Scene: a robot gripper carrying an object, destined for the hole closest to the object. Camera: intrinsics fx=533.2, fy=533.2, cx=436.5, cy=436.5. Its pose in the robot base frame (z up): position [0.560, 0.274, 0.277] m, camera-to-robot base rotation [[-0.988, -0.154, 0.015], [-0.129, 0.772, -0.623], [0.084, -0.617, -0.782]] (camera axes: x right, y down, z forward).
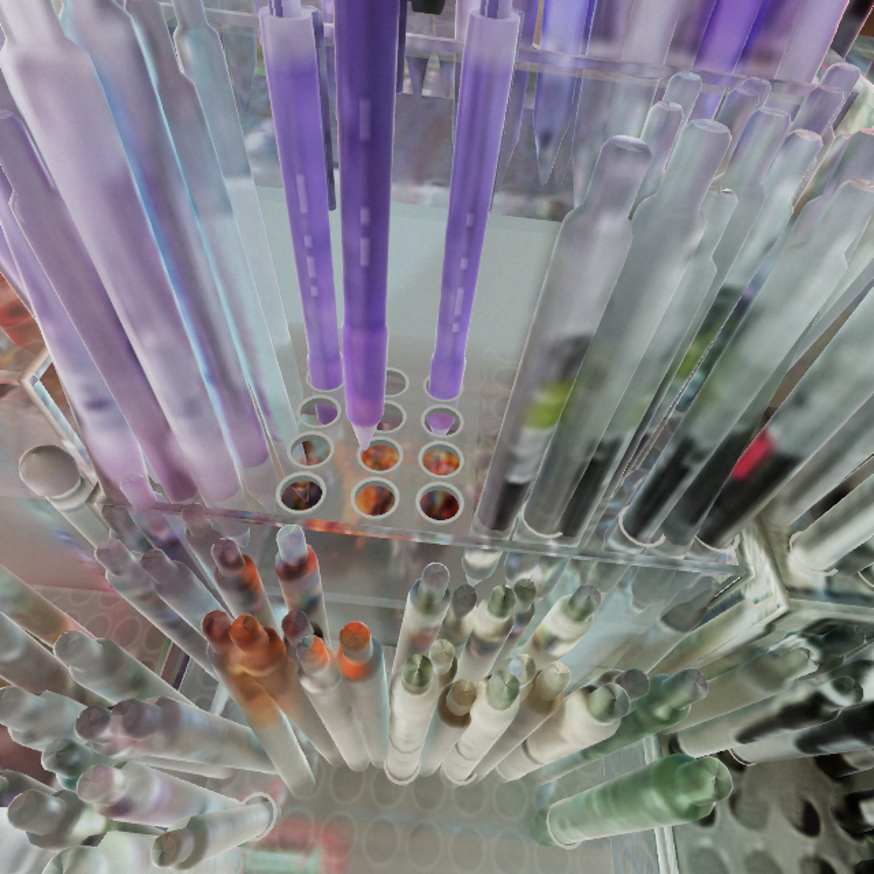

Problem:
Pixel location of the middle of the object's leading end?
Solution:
(364, 450)

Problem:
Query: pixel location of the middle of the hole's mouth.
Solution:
(380, 454)

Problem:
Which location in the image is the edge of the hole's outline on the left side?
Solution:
(360, 454)

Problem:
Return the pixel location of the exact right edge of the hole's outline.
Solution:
(399, 453)

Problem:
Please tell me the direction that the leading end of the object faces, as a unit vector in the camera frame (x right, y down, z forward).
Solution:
[-0.10, 0.68, 0.73]

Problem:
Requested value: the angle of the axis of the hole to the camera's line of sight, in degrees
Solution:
36°

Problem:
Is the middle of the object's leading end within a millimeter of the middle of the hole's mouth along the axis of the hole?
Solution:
yes

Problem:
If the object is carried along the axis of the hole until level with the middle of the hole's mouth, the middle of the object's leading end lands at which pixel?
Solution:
(364, 451)

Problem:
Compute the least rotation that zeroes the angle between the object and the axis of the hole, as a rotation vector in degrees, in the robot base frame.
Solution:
[-5, 0, 0]

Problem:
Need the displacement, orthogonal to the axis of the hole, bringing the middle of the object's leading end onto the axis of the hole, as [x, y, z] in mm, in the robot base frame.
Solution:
[-4.7, 0.2, 0.0]

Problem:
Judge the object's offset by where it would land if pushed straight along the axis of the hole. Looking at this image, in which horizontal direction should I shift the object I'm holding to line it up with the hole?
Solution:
To the right.

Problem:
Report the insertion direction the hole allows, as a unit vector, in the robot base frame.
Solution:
[0.00, 0.00, -1.00]

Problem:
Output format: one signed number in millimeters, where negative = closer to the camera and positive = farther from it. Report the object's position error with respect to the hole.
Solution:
1.3

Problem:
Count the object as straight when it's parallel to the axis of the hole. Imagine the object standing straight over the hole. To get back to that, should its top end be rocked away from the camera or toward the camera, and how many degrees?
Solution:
Toward the camera, 4 degrees.

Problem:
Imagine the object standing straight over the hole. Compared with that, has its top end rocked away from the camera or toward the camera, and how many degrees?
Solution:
Away from the camera, 4 degrees.

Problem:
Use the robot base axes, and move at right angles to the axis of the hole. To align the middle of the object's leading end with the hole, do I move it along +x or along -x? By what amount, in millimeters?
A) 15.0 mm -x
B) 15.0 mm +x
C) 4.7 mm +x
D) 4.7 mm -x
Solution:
D

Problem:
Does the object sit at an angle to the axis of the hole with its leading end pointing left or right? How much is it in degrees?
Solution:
left, 1°
